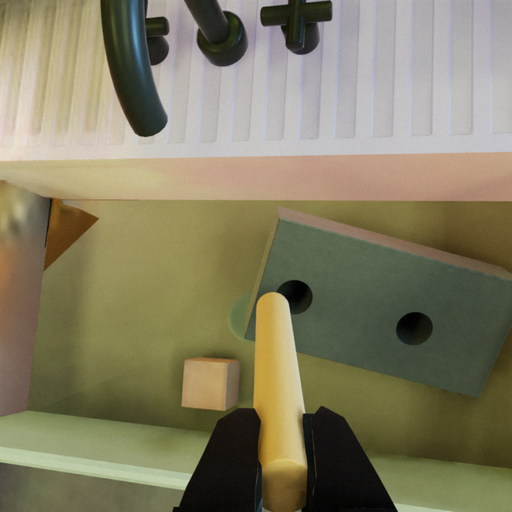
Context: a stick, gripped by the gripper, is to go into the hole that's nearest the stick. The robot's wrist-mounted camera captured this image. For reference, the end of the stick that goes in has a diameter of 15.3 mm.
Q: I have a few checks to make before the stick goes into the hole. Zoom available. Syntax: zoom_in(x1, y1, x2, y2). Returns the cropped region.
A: zoom_in(200, 230, 360, 390)
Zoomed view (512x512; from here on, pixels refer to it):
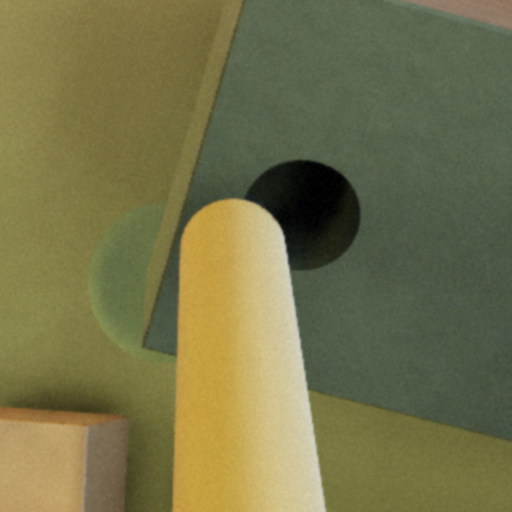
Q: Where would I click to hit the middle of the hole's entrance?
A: (301, 215)
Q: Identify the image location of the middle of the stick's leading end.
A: (232, 247)
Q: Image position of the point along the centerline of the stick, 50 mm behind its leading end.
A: (246, 406)
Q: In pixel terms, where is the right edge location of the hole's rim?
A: (360, 209)
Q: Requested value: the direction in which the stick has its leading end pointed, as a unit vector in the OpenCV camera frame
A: [0.00, -0.26, 0.97]
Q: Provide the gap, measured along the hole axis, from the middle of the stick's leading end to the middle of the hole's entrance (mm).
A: 18.2 mm
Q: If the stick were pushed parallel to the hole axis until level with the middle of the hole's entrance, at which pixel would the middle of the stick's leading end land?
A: (230, 203)
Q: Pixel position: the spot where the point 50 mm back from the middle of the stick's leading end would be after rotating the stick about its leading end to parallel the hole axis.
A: (242, 414)
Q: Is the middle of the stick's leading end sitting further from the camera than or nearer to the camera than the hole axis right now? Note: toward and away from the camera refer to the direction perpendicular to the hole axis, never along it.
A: nearer
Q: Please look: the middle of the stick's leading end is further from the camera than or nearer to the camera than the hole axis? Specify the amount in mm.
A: nearer, 3.4 mm
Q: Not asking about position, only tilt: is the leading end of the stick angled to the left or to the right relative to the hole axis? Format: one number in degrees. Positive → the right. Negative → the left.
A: -1
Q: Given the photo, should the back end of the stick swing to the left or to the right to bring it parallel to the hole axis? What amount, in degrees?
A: left, 1 deg
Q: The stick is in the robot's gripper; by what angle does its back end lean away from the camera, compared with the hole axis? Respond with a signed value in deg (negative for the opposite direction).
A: -1
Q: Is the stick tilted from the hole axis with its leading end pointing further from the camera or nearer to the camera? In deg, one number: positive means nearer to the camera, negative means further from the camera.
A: -1
